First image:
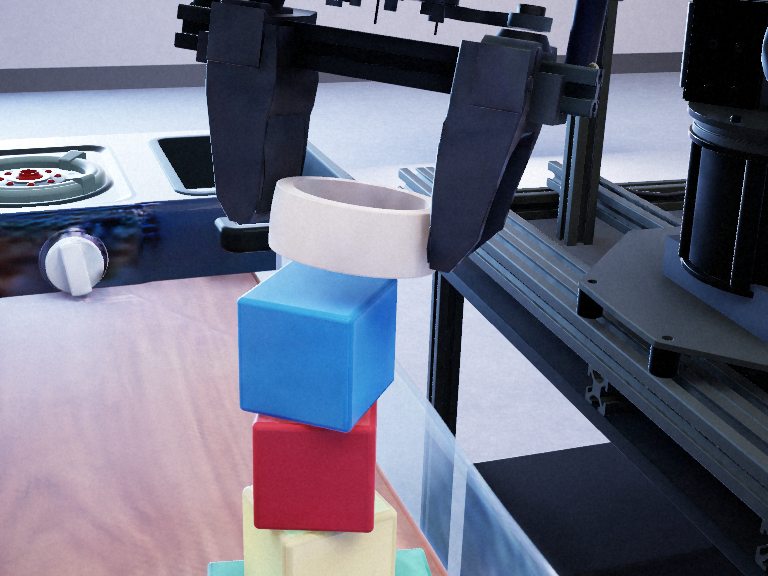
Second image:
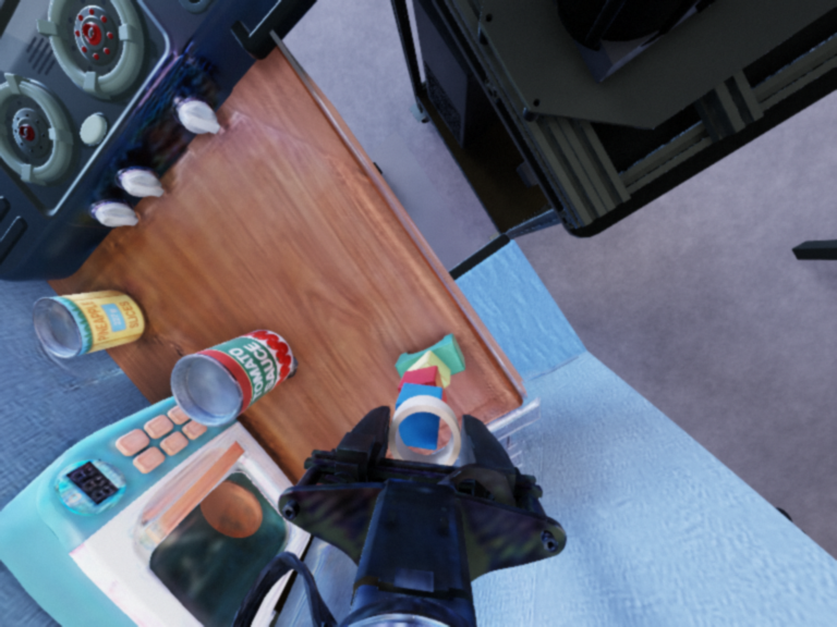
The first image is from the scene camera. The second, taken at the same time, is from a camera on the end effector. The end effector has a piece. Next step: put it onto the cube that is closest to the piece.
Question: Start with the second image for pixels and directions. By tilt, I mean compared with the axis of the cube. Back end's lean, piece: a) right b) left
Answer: a
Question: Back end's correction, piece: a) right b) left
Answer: b
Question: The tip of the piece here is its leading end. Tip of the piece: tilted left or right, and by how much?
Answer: Left by 3°
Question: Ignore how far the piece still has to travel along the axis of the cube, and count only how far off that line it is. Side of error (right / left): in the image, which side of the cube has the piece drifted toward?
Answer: Right
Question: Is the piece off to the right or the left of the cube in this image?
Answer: The right
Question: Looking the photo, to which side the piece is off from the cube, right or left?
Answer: Right
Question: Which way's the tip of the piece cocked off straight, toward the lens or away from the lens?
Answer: Away
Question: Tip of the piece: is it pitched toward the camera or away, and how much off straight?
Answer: Away, 10°
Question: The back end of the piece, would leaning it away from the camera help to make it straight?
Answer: Yes
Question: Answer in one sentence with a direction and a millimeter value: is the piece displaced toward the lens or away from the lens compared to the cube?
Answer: It is displaced 5.8 mm toward the lens.
